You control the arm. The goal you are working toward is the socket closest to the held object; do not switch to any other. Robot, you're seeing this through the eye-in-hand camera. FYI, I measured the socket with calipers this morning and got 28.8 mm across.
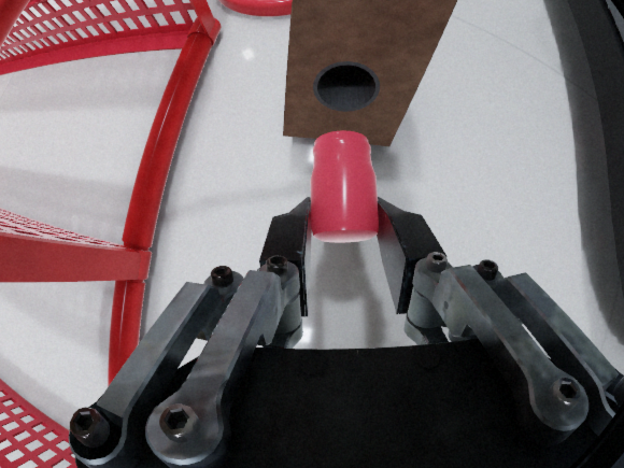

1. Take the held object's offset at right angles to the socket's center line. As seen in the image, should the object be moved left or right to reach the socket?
Right
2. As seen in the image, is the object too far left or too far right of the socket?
Too far left
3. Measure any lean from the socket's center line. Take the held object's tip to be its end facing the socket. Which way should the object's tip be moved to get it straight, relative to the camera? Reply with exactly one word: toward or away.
away
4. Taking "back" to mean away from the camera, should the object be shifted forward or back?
forward
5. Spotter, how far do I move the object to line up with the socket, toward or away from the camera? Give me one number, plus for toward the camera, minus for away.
+3 mm
